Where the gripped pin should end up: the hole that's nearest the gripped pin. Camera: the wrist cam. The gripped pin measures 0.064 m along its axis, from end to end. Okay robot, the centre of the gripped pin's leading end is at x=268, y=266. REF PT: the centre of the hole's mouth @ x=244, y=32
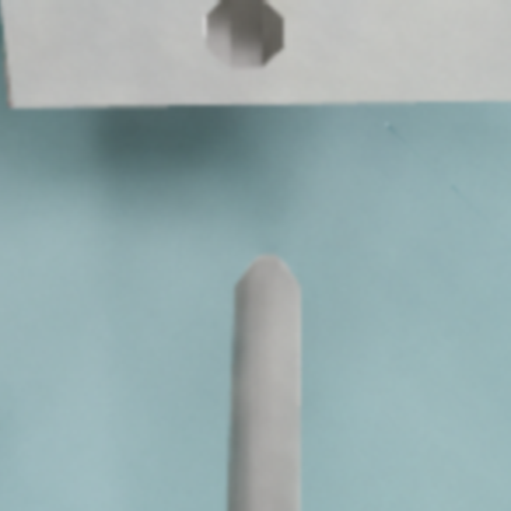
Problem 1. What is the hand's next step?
Tilt the gripped pin's back end 3° toward the viewer, pivoting on its leading end. Shift the gripped pin 2.1 mm to the left and 7.8 mm toward the viewer. Then push it straight in.
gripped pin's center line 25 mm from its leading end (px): x=264, y=479
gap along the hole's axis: 21.9 mm
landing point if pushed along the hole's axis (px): x=268, y=119
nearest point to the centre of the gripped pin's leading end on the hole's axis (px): x=241, y=176
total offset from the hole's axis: 8.1 mm
